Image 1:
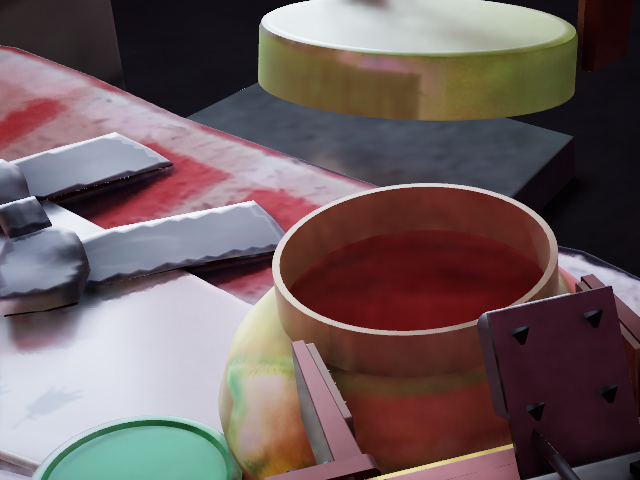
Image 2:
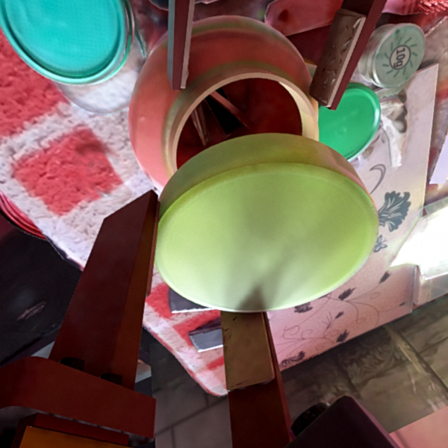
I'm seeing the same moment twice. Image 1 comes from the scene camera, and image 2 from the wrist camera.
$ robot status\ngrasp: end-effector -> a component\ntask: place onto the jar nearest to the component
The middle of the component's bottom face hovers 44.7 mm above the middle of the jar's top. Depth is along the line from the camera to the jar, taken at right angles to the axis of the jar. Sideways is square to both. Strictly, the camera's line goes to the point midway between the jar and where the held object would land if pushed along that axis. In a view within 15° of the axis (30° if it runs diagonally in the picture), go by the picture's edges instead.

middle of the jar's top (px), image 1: x=413, y=253
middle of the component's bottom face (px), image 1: x=415, y=82
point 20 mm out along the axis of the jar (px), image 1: x=409, y=190
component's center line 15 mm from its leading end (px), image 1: x=418, y=26
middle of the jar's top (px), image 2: x=248, y=156
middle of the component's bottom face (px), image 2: x=257, y=226
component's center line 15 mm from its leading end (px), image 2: x=263, y=254
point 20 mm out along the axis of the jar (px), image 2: x=261, y=173
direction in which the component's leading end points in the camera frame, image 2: [-0.03, -0.70, 0.71]
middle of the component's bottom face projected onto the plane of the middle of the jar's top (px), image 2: x=229, y=178
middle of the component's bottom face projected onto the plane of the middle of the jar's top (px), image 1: x=425, y=225
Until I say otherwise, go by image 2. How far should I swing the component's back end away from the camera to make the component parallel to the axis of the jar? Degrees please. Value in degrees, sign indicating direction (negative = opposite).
-1
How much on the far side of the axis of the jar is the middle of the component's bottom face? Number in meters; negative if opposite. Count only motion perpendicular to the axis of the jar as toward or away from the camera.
0.0043
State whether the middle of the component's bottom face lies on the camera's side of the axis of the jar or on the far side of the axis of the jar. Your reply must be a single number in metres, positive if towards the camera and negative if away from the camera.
-0.0043
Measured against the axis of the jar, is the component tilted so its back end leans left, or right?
left
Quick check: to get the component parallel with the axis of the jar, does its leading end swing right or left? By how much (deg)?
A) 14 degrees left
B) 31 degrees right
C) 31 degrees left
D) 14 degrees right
A
